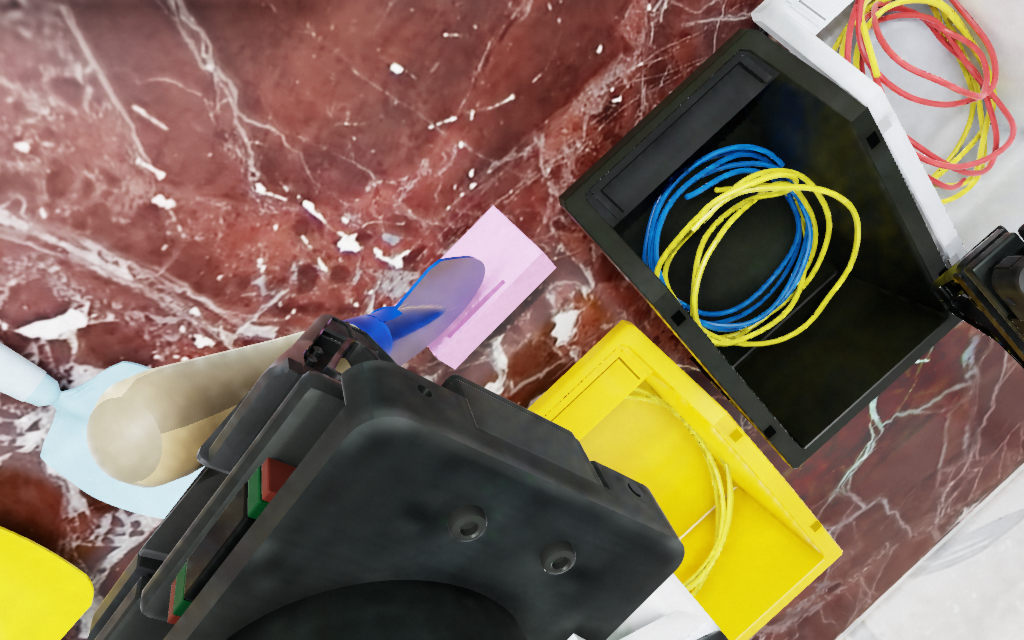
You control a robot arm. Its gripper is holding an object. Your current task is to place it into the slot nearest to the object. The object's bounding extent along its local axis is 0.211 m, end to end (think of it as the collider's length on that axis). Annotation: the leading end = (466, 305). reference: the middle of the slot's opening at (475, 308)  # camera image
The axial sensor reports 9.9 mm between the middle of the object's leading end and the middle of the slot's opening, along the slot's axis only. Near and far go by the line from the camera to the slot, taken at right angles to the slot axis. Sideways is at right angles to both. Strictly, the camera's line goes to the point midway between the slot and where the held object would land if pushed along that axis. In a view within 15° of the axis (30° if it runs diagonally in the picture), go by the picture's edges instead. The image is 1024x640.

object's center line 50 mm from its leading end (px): (425, 317)
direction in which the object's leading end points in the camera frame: [0.25, -0.11, 0.96]
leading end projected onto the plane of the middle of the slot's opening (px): (475, 312)
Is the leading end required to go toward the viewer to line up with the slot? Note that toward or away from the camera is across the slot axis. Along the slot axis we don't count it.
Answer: no
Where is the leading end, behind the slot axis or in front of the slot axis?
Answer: in front
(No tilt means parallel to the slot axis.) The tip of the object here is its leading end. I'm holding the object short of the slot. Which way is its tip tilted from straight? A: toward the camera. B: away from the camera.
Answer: B
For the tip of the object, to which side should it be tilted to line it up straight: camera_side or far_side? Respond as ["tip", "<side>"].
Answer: ["tip", "camera_side"]
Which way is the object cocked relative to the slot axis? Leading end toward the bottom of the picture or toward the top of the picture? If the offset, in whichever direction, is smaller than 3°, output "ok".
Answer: up
